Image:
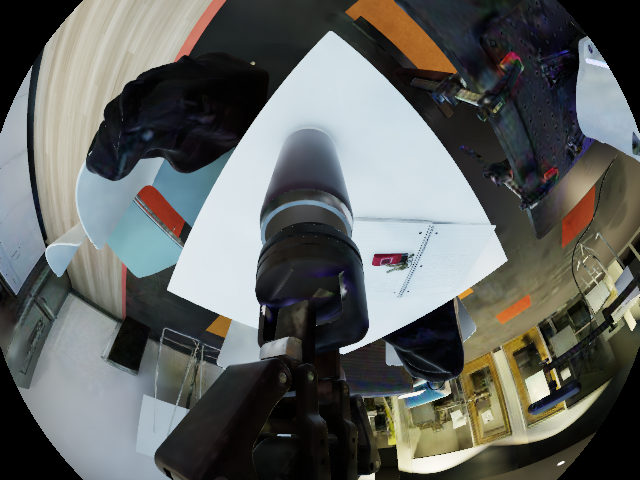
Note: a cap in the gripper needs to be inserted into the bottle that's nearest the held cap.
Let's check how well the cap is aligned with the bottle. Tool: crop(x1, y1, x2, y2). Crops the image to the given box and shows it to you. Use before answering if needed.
crop(240, 160, 430, 350)
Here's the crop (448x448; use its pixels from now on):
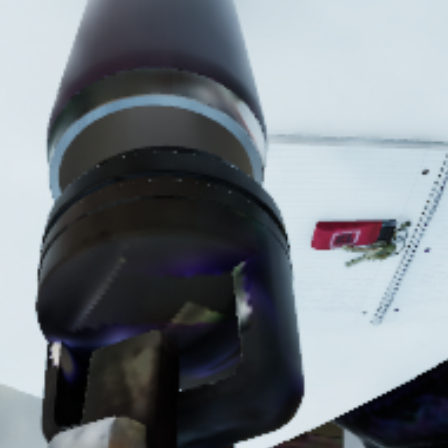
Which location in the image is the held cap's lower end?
(165, 233)
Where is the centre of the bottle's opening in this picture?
(155, 186)
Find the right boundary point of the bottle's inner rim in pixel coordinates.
(253, 187)
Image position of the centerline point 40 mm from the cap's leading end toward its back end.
(165, 332)
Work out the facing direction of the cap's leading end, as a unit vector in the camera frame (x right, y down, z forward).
[-0.03, -0.62, 0.78]
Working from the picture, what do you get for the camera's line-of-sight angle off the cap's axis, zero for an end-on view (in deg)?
43 degrees
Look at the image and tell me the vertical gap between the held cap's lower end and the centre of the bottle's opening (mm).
22.6 mm
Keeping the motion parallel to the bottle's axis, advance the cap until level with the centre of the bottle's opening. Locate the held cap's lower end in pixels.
(165, 187)
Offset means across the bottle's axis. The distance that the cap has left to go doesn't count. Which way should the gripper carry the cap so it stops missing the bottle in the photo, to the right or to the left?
It should carry it to the left.
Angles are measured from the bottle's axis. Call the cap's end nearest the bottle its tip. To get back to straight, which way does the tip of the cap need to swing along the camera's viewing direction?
Toward the camera
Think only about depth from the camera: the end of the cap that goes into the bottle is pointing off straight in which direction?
Away from the camera
